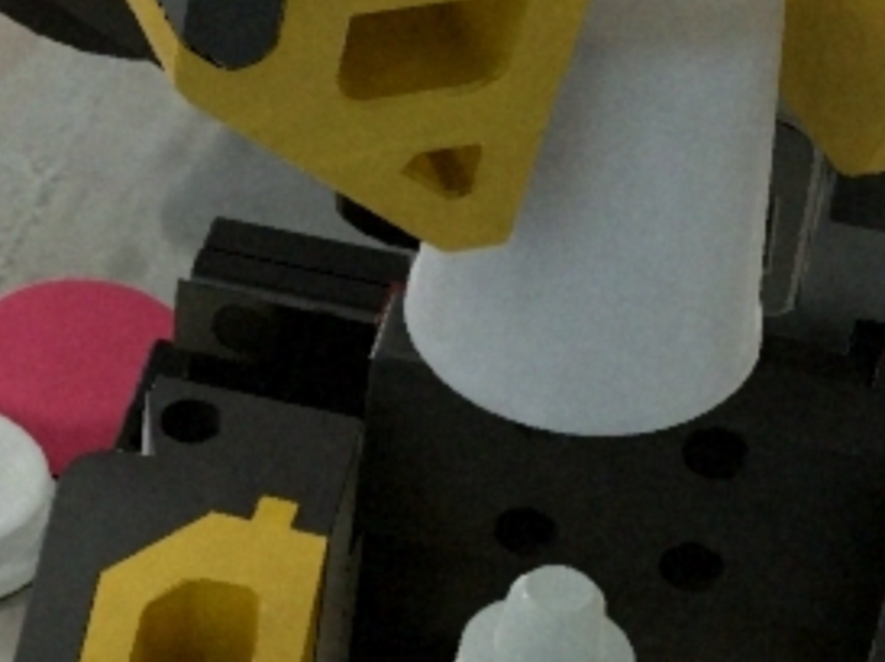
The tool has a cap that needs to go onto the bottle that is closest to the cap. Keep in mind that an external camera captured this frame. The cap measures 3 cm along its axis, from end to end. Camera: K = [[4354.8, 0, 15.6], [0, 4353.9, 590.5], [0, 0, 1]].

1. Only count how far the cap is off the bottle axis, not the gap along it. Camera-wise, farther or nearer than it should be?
Farther

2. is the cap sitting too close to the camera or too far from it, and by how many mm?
too far from the camera, 3 mm

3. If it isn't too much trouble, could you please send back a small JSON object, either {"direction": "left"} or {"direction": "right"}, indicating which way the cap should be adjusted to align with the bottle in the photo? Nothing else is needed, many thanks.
{"direction": "right"}
